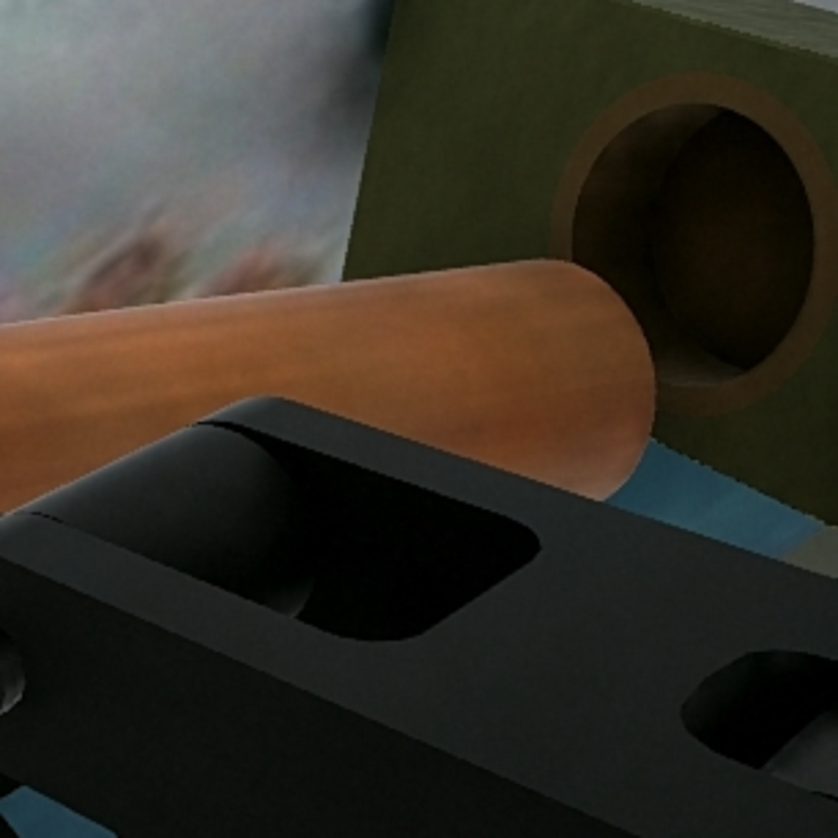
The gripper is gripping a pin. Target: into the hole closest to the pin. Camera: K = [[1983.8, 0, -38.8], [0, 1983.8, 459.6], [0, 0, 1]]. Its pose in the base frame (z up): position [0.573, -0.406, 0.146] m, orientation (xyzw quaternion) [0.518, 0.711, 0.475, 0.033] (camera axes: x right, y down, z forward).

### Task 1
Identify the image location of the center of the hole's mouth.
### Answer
x=685, y=245
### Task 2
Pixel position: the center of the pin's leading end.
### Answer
x=558, y=383
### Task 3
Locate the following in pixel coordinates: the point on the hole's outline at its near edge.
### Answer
x=813, y=224
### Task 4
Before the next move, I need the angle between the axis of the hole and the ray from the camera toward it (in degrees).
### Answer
38
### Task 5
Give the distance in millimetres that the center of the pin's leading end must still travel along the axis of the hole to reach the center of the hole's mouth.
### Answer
15.2 mm
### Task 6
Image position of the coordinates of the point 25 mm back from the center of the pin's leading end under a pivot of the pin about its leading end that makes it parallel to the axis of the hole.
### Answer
x=376, y=411
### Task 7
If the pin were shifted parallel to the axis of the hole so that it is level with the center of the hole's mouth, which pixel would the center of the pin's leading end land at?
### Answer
x=658, y=368
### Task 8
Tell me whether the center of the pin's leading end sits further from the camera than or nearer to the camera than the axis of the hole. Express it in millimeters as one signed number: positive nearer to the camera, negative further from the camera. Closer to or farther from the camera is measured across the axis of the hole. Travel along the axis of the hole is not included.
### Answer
-5.2
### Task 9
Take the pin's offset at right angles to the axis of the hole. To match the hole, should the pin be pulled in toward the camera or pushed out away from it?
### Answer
Pulled in
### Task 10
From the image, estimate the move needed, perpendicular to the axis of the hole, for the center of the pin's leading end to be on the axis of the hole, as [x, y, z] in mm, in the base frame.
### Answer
[-11.8, -2.4, -5.6]
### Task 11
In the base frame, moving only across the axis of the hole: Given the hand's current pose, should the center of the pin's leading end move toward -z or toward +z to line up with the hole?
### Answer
-z
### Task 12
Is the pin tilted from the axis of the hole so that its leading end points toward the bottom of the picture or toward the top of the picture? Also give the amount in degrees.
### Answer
1° up
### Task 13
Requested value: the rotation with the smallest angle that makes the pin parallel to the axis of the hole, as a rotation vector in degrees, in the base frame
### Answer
[1, 0, 0]
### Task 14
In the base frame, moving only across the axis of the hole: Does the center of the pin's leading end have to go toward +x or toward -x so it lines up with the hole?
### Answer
-x
